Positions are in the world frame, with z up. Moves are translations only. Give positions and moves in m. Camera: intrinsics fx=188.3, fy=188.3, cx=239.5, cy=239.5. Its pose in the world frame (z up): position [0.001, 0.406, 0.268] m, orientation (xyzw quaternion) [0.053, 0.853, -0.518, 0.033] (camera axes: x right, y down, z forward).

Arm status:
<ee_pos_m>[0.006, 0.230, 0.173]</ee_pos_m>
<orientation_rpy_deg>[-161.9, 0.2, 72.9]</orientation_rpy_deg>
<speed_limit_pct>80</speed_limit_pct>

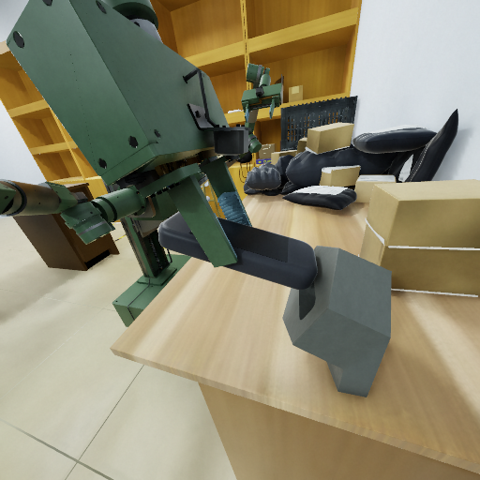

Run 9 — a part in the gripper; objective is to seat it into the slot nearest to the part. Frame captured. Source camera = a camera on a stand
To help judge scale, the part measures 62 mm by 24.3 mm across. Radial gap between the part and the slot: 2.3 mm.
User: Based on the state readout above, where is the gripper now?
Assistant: [0.006, 0.230, 0.173]
